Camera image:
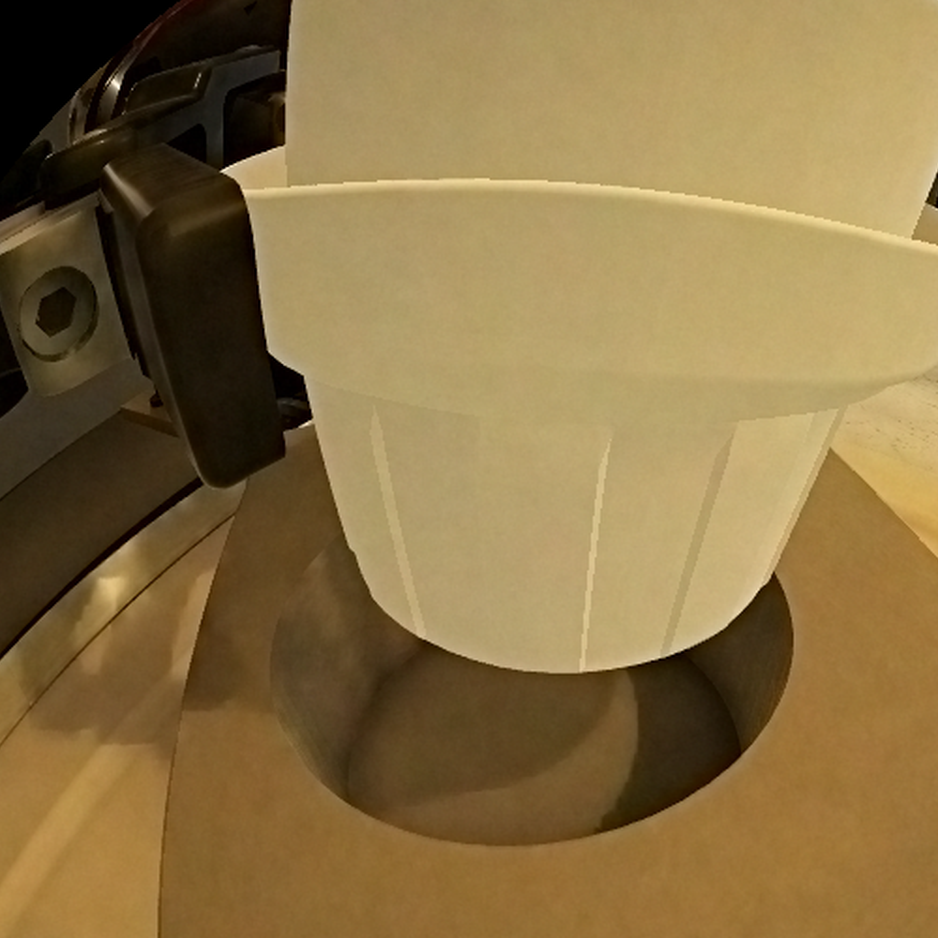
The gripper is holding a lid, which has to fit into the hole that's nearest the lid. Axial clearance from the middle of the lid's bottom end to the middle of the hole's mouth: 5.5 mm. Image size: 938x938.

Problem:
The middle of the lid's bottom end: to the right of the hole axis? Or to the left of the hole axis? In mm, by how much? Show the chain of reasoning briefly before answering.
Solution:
Leading end at [566, 502], hole at [526, 595]
Gap along the axis ≈ 5.5 mm
Pushed straight in, it lands at [565, 535]
Its miss has a component of 41.5 px to the right
Scale that way ≈ 7.5 px/mm
Offset = 41.5 / 7.5 = 5.5 mm
Answer: 5.5 mm right
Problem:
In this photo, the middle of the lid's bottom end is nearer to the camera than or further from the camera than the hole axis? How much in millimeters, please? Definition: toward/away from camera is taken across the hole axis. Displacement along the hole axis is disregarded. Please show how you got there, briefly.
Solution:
Leading end at [566, 502], hole at [526, 595]
Gap along the axis ≈ 5.5 mm
Pushed straight in, it lands at [565, 535]
Its miss has a component of 57.8 px further from the camera
Scale that way ≈ 4.64 px/mm
Offset = 57.8 / 4.64 = 12.5 mm
Answer: 12.5 mm further
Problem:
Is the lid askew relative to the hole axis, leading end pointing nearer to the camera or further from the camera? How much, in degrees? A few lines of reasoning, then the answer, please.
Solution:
If it were straight, the lid would be seen about 57° from end-on
It's seen about 51° from end-on
Its top leans 57 - 51 = 6° nearer to the camera, so its leading end points further from the camera
Answer: 6 deg further
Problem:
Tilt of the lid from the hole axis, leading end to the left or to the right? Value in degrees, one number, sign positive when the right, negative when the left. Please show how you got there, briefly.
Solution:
Leading end at [566, 502]
50 mm back along its center line: [616, 113]
If it were straight, that would be at [591, 112]
The difference has a component of 21.4 px to the right
At about 10.45 px/mm, that's 21.4 / 10.45 = 2.0 mm
Its top leans asin(2.0 / 50) = 2° that way, so its leading end points to the left
Answer: -2
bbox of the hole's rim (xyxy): [269, 463, 793, 845]
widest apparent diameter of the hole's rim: 524 px
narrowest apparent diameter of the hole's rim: 378 px
